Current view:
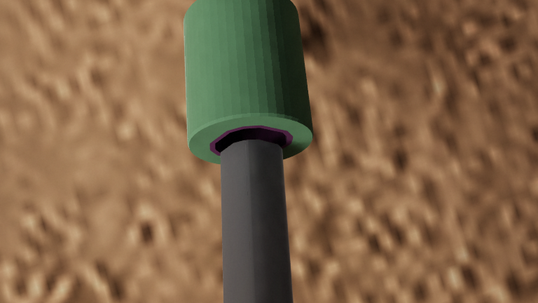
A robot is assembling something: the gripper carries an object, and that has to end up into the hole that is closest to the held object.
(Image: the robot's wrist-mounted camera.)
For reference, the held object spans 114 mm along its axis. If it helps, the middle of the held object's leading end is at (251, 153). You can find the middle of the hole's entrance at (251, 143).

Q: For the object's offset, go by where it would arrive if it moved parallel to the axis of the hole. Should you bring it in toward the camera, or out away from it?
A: In toward the camera
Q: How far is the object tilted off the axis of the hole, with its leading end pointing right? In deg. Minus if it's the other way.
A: 2
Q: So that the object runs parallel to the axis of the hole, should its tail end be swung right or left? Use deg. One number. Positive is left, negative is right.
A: -2
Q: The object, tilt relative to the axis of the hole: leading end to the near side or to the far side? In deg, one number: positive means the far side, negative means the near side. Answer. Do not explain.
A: 3
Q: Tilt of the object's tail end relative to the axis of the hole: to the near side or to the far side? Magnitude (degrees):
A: 3 deg to the near side
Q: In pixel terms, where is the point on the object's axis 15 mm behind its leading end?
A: (254, 225)
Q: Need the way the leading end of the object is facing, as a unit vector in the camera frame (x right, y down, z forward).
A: [-0.06, -0.91, 0.42]
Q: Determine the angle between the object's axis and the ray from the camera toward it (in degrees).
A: 65
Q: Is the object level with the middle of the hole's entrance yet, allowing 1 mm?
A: Yes
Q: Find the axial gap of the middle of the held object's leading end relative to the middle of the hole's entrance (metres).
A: 0.0008
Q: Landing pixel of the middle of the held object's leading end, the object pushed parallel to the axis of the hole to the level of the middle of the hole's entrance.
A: (250, 149)
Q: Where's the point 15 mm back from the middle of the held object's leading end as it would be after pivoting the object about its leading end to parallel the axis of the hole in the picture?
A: (257, 226)
